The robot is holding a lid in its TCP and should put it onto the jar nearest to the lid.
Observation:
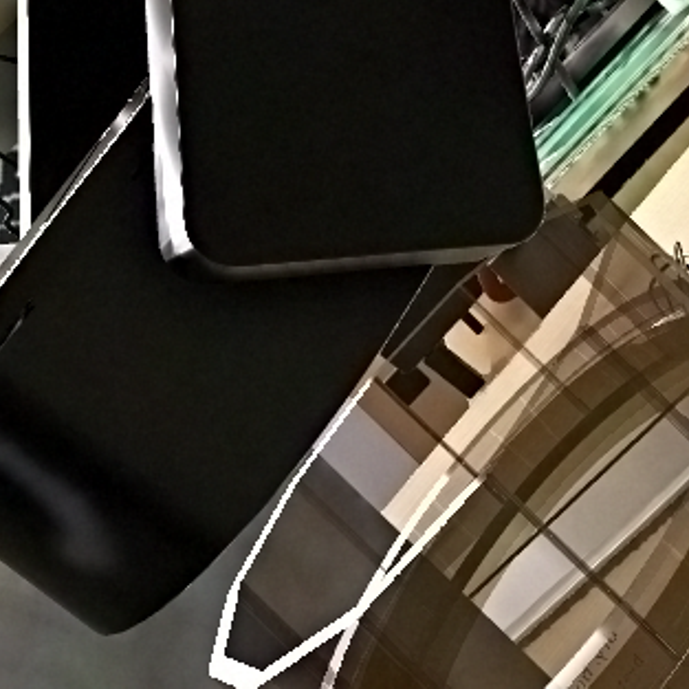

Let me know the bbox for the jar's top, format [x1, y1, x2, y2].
[210, 193, 620, 686]
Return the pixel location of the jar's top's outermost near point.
[483, 476]
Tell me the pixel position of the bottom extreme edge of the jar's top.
[207, 666]
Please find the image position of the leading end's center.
[309, 304]
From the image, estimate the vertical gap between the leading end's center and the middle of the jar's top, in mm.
11.3 mm
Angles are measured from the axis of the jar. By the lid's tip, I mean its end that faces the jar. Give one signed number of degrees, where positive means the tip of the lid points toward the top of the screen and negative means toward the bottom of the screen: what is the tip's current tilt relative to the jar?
7
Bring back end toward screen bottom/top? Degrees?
Toward screen top, 7°
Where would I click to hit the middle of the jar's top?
[417, 412]
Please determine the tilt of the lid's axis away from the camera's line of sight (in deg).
78°
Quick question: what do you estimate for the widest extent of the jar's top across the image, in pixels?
621 px
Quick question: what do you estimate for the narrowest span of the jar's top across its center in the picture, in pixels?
149 px
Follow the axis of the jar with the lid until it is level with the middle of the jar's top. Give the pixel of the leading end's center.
[417, 410]
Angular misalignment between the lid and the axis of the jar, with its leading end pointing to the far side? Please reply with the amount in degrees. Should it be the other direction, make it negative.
4
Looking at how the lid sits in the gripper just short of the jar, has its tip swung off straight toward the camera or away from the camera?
Its tip has swung 4° away from the camera.
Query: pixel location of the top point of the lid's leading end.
[496, 38]
